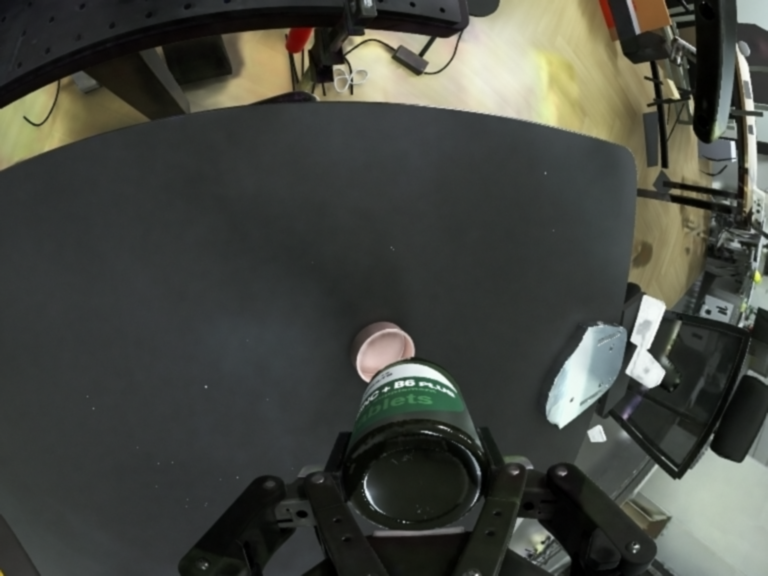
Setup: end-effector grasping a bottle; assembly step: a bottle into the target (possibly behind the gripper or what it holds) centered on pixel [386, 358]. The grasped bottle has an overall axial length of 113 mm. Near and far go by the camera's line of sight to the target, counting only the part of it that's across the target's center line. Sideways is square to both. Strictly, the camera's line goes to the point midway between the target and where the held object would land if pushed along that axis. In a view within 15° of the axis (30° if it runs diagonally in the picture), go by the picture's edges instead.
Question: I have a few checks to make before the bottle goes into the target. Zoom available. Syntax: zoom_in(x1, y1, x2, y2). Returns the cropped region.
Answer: zoom_in(310, 250, 630, 570)
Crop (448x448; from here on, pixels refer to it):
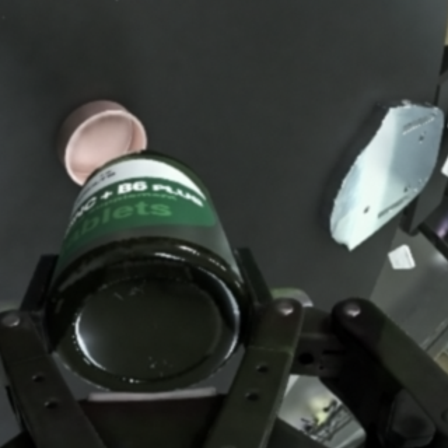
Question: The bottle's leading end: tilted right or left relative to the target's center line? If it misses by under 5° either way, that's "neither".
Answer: Right
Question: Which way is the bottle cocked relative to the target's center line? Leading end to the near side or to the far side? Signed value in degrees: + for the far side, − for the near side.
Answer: 25
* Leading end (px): (142, 192)
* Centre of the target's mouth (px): (107, 151)
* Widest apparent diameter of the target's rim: 81 px
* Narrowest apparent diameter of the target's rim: 64 px
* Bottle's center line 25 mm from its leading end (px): (143, 212)
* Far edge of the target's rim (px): (127, 174)
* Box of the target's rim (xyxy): [69, 114, 142, 186]
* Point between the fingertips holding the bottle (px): (144, 267)
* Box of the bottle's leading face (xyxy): [96, 149, 188, 232]
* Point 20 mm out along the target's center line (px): (121, 167)
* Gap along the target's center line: 47.3 mm
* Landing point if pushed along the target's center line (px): (106, 151)
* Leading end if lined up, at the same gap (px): (143, 192)
